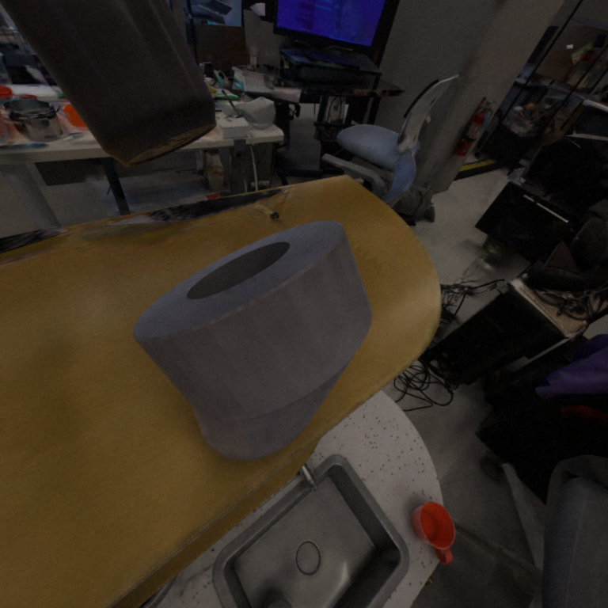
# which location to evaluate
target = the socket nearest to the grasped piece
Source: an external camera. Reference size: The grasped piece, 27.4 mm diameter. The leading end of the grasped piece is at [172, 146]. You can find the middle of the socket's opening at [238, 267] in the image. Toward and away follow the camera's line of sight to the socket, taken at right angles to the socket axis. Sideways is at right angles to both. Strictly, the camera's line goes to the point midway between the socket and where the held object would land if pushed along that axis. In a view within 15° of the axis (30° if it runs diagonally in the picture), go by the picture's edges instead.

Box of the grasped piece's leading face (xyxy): [122, 122, 218, 168]
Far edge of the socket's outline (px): [234, 259]
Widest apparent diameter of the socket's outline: 115 px
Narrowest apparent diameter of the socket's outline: 24 px
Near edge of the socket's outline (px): [245, 280]
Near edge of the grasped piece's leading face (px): [168, 138]
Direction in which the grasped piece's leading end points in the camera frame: [0.38, 0.78, 0.50]
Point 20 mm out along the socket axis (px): [199, 198]
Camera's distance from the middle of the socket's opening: 8.0 cm
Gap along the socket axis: 32.8 mm
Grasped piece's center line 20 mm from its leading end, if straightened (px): [116, 45]
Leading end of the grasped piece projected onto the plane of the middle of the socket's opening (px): [239, 265]
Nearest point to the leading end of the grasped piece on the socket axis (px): [169, 144]

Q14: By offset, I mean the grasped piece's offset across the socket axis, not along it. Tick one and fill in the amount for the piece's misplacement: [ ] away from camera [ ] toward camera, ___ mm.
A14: Away from camera, 2.1 mm

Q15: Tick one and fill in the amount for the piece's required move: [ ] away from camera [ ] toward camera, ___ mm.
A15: Toward camera, 2.1 mm

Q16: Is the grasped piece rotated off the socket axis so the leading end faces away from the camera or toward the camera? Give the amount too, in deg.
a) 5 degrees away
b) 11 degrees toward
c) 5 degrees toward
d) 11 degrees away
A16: a

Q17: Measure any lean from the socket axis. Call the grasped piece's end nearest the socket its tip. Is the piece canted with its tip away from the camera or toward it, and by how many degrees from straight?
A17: Tip away from the camera, 5°
